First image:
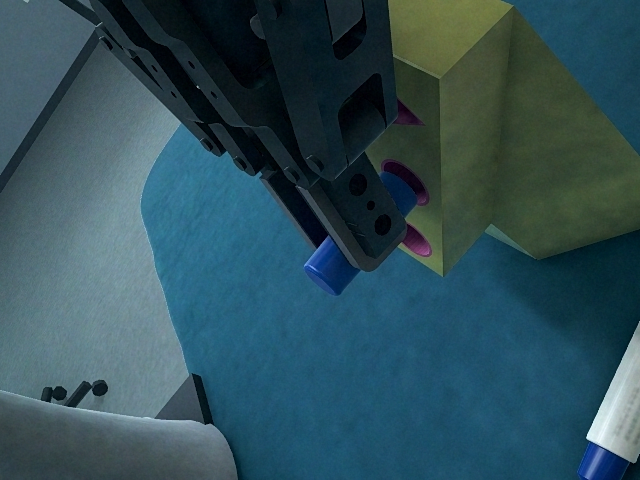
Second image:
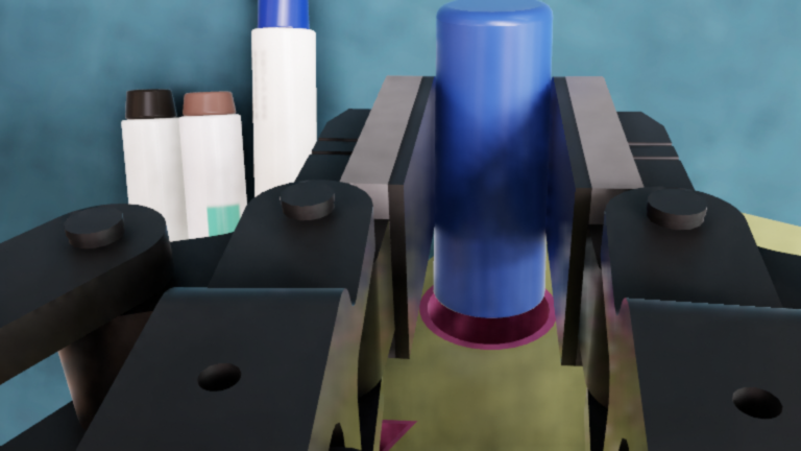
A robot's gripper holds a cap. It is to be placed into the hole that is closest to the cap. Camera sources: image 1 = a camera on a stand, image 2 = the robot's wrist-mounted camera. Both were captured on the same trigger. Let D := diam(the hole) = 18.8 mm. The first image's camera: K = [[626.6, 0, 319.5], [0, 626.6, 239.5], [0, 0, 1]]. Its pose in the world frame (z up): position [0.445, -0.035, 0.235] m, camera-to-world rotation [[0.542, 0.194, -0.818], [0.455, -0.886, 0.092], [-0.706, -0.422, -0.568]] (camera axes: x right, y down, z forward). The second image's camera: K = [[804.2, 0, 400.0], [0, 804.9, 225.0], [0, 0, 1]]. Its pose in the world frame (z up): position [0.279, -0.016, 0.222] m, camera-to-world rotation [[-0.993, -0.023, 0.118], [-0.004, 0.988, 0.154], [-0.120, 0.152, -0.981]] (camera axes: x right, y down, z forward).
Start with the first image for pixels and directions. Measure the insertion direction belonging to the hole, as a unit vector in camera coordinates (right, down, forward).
[0.67, -0.68, 0.29]

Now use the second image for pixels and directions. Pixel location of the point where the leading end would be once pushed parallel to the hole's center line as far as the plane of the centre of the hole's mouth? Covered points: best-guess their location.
x=488, y=308

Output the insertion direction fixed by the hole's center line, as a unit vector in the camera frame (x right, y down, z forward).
[0.04, 0.87, 0.49]

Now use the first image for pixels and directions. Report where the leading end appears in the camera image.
x=398, y=188

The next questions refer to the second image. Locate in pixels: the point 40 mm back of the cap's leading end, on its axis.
x=493, y=26

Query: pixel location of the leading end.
x=488, y=290

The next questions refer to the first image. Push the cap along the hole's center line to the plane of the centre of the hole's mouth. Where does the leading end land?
x=404, y=182

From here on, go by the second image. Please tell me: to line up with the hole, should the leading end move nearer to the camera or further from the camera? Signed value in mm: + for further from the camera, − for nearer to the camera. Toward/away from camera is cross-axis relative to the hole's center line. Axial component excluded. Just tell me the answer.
+0.4

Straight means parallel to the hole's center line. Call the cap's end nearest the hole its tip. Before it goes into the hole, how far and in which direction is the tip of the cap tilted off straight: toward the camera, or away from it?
5° toward the camera

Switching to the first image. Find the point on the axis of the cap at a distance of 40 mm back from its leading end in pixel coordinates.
x=325, y=276

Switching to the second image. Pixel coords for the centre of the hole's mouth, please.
x=488, y=307

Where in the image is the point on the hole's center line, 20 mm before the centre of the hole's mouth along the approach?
x=489, y=192

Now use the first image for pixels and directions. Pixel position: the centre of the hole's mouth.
x=404, y=182

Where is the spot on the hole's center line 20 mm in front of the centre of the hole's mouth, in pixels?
x=367, y=221

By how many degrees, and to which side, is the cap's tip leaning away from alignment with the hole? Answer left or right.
4 degrees, left

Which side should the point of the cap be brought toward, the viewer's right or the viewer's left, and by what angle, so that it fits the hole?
The viewer's right, 4°
